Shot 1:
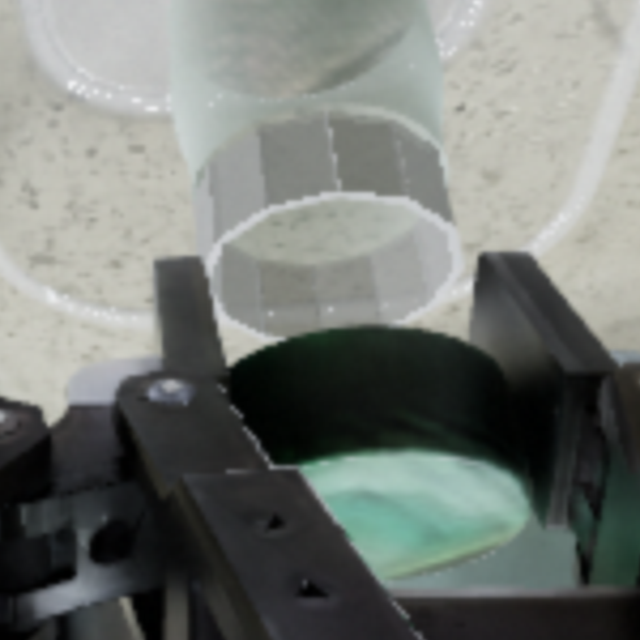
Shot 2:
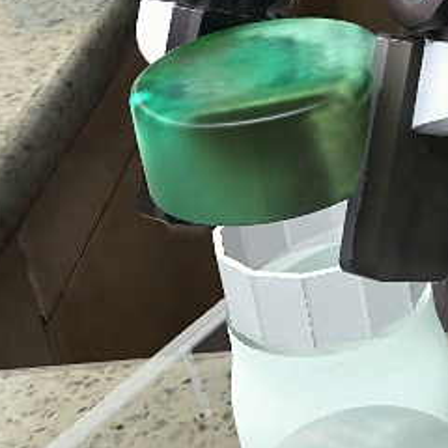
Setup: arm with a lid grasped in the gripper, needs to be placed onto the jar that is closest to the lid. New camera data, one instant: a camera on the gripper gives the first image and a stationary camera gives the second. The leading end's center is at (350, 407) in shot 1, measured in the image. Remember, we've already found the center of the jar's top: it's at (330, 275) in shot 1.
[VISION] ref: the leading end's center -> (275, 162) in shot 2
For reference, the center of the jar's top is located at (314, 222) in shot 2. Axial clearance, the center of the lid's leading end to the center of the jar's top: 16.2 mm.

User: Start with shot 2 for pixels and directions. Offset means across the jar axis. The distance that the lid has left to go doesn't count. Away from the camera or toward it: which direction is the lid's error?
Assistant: Toward the camera.

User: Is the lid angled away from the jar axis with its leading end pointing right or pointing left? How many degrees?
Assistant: 0°

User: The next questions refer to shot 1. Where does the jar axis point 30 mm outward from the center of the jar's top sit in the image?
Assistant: (359, 471)

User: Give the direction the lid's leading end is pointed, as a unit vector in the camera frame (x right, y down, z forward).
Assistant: [0.01, -0.80, 0.60]

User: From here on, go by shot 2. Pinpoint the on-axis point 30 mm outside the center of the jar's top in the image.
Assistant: (285, 64)

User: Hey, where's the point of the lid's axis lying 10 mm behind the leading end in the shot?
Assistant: (264, 107)

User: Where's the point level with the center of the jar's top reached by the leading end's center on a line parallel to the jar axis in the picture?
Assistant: (291, 247)

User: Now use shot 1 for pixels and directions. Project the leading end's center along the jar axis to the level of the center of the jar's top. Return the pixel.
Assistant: (336, 308)
